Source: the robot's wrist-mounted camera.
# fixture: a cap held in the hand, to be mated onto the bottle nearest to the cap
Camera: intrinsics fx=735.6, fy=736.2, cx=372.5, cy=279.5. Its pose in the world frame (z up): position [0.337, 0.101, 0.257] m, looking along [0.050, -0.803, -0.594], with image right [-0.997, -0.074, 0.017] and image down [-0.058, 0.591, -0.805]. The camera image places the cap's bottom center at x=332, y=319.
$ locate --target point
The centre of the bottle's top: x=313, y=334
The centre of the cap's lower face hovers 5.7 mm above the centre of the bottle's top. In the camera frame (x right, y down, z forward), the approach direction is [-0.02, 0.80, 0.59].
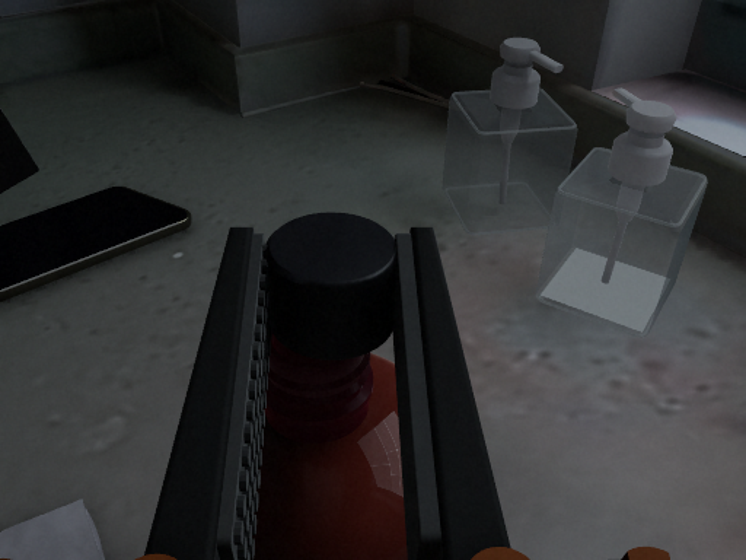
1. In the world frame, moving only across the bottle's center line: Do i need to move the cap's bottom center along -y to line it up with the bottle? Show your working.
Move right ≈ -4.0 mm, along [-0.99, -0.15, 0.00]
Move farther from the camera ≈ 2.0 mm, along [0.15, -0.99, 0.00]
y: -4.0 × -0.15 + 2.0 × -0.99 = -1.4 mm
Answer: yes
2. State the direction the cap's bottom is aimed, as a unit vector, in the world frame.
[0.01, 0.01, -1.00]
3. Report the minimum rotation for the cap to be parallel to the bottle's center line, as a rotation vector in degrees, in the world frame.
[-1, 1, 0]
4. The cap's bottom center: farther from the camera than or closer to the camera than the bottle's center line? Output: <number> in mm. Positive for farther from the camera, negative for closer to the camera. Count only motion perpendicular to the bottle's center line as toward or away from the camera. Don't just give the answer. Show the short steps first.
Bottom at x=332, y=319, bottle at x=313, y=334
Gap along the axis ≈ 5.7 mm
Pushed straight on, it lands at x=333, y=339
Its miss has a component of 6.3 px closer to the camera
Scale that way ≈ 3.07 px/mm
Offset = 6.3 / 3.07 = 2.1 mm
Answer: -2.1
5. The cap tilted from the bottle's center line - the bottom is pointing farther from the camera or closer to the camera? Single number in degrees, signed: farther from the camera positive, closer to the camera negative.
0
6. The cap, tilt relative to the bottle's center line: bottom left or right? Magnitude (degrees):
left, 1°
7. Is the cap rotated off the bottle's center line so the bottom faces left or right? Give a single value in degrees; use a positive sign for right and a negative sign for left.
-1
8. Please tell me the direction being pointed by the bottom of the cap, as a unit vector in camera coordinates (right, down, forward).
[-0.03, 0.81, 0.59]
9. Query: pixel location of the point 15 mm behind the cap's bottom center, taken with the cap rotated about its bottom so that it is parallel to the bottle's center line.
x=331, y=260
